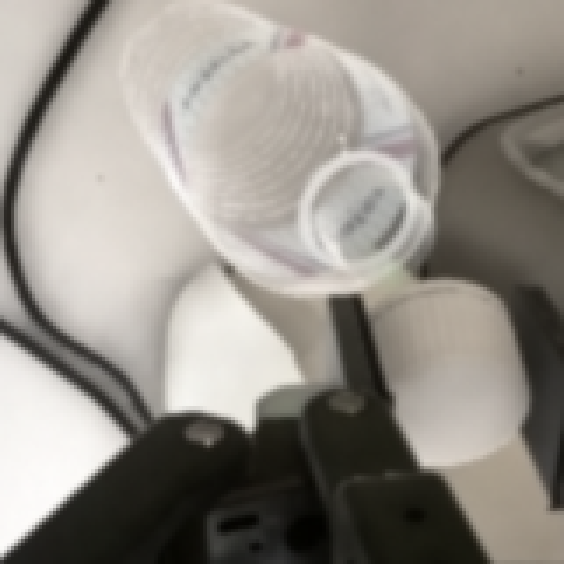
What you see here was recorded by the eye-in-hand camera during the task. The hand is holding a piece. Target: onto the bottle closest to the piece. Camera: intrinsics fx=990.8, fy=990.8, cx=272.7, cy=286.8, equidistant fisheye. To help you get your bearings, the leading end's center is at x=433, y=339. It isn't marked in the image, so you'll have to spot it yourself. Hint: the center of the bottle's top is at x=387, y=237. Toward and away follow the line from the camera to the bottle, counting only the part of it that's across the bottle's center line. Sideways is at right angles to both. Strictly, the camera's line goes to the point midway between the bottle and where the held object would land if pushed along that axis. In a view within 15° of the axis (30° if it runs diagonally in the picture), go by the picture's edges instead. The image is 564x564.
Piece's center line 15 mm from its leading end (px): x=447, y=403
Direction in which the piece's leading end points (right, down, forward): [-0.04, -0.66, 0.75]
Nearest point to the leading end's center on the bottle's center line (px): x=477, y=316
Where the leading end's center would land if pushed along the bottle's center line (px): x=350, y=255

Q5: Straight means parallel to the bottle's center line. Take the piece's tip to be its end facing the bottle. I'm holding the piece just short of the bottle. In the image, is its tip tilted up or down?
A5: Up

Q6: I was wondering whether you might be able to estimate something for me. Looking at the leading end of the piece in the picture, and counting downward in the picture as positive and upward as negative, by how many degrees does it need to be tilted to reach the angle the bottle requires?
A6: +22.7°

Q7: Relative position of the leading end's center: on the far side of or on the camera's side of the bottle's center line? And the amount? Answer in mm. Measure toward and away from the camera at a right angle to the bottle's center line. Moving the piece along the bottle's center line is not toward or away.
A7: Camera's side, 3.6 mm

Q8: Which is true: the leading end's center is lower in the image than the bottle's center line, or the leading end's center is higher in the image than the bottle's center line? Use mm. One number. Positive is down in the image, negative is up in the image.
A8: 8.3

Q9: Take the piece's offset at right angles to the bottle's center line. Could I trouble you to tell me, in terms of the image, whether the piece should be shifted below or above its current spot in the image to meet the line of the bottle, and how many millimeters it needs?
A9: Above, 8.3 mm
